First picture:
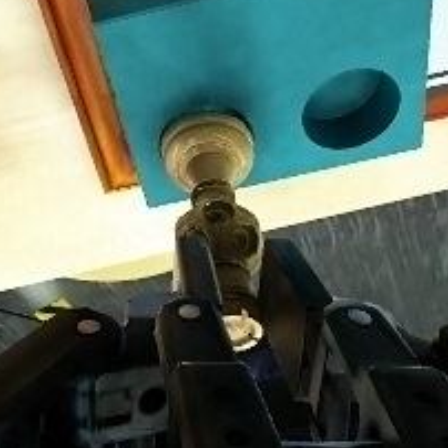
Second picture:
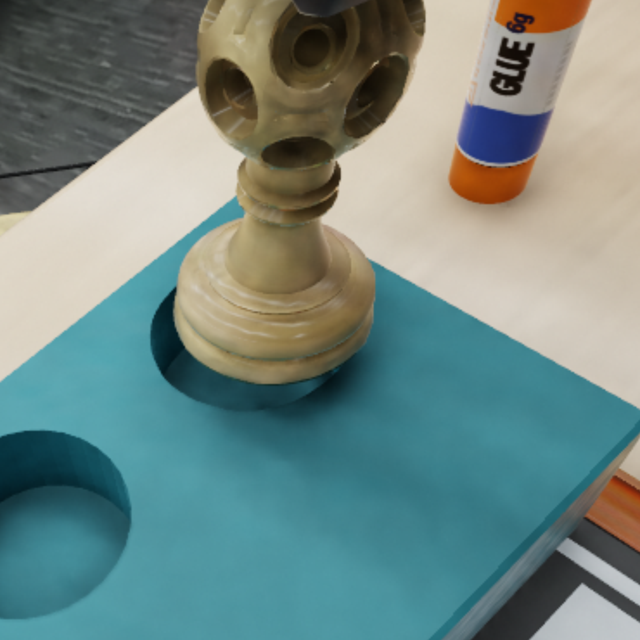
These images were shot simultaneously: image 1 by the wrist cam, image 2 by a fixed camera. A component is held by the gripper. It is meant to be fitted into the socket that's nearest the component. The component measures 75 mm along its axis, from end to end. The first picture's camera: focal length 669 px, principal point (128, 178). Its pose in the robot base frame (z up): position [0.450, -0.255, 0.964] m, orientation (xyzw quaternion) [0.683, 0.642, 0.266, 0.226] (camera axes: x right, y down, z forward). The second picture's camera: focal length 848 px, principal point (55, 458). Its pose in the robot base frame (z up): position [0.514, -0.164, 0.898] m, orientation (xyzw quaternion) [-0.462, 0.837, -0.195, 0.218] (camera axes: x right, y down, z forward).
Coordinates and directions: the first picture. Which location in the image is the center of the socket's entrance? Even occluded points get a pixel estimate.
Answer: (205, 144)
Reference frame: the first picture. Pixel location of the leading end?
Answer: (206, 146)
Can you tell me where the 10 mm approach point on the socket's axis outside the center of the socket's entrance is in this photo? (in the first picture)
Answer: (210, 162)
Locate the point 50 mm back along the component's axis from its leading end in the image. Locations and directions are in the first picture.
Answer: (221, 260)
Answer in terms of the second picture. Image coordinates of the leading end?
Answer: (270, 315)
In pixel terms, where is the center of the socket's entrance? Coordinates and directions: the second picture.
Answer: (247, 330)
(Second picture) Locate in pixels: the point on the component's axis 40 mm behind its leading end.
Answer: (297, 80)
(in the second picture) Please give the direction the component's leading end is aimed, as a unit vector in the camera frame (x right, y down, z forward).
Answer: [0.12, 0.57, 0.81]
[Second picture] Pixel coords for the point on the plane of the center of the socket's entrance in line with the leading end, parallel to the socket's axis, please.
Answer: (269, 342)
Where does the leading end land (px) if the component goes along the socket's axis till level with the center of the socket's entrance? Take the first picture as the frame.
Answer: (202, 134)
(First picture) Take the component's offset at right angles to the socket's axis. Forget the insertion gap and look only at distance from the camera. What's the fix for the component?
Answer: Move it away from the camera.
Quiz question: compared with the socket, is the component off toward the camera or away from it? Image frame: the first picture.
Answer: Toward it
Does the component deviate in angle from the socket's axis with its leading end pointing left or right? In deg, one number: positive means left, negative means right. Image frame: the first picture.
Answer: -4
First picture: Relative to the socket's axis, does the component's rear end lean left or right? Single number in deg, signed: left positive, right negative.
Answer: 4
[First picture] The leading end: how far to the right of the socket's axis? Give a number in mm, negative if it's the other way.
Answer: -0.1
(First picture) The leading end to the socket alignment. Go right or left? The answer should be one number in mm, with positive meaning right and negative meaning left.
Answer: 0.1
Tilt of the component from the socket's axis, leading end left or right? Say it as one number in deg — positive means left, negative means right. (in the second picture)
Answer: 3
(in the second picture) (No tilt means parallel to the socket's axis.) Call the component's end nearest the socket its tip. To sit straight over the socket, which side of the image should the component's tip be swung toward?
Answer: Right
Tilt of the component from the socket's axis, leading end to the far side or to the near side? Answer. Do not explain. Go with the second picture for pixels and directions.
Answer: Near side
